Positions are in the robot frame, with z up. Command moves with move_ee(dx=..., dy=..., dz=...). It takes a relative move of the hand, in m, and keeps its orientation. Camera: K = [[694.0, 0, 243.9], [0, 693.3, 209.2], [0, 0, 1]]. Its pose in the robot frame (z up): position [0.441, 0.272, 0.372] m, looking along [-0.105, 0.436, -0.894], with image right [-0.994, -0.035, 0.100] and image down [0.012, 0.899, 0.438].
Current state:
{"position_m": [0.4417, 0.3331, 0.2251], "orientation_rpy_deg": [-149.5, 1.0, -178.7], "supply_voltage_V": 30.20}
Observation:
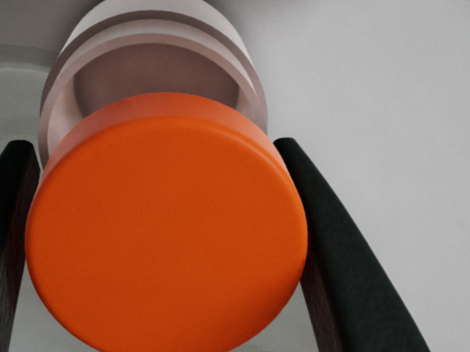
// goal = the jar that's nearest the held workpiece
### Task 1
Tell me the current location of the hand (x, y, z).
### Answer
[0.4417, 0.3331, 0.2251]

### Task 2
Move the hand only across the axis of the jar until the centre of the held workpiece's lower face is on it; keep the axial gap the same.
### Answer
move_ee(dx=0.0027, dy=-0.0117, dz=0.0000)
